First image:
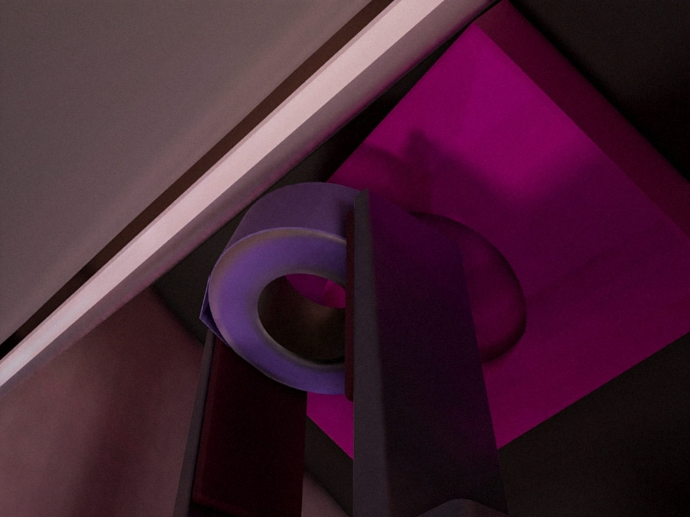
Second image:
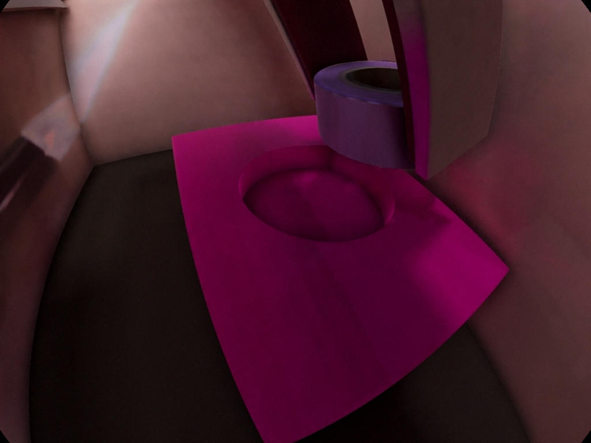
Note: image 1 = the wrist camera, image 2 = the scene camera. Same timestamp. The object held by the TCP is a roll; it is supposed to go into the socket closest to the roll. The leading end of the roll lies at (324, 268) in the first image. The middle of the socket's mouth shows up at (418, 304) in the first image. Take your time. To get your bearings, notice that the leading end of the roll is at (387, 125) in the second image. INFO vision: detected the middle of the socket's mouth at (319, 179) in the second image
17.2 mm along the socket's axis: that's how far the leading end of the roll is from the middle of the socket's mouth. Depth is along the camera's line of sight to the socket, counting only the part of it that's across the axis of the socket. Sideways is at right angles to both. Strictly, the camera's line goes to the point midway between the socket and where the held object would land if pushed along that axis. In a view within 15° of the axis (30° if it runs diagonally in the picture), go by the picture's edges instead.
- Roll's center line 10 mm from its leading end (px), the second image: (389, 97)
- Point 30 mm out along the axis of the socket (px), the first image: (373, 373)
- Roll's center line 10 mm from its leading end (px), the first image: (312, 296)

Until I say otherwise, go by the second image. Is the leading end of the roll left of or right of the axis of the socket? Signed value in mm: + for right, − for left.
+16.7

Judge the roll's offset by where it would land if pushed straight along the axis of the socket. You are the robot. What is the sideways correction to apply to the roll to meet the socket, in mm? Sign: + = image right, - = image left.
-16.7 mm

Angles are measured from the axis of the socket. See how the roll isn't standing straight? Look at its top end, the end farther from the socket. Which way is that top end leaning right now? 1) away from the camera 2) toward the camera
2
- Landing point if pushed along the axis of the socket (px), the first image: (353, 236)

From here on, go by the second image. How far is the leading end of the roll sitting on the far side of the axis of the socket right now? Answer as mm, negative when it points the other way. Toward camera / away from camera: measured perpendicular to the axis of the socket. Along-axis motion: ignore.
+15.0

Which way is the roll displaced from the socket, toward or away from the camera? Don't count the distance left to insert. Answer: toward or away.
away
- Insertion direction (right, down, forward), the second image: [-0.08, 0.72, 0.69]

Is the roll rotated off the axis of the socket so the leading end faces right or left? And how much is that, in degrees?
10 deg right
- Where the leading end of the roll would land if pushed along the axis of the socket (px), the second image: (374, 169)
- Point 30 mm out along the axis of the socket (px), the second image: (335, 83)

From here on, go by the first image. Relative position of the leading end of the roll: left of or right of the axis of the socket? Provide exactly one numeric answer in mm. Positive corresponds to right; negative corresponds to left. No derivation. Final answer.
-22.1

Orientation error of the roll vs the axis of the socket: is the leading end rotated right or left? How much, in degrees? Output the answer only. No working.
13 deg left
